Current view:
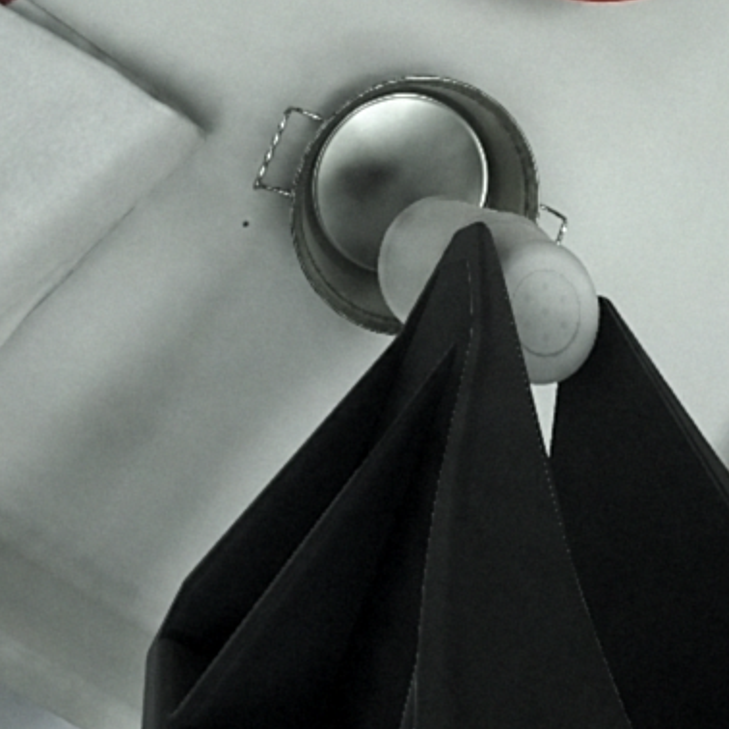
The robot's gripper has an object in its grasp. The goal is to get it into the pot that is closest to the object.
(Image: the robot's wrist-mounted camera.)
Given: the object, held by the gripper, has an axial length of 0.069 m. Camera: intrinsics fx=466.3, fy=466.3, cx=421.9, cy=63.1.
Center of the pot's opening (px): [424, 204]
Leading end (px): [441, 262]
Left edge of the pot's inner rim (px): [294, 213]
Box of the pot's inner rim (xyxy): [295, 79, 536, 332]
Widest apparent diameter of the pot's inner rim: 257 px
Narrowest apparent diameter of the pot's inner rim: 236 px
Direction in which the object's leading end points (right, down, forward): [-0.28, 0.24, 0.93]
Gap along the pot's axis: 16.1 mm
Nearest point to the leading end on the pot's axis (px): [436, 216]
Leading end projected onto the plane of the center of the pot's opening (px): [429, 246]
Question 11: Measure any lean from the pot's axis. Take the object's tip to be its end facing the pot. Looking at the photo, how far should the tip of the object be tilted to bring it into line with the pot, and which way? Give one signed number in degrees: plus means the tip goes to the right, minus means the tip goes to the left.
2°
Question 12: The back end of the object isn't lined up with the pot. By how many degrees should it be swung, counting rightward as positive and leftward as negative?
-2°
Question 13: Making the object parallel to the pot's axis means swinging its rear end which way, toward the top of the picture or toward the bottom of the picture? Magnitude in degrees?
Down, 12°
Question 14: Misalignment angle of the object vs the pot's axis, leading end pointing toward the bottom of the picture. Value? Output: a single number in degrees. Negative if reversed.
12
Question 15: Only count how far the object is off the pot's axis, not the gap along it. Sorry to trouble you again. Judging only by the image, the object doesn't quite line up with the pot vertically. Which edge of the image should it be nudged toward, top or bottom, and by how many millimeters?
Top, 16.1 mm
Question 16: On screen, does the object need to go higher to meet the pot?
Yes
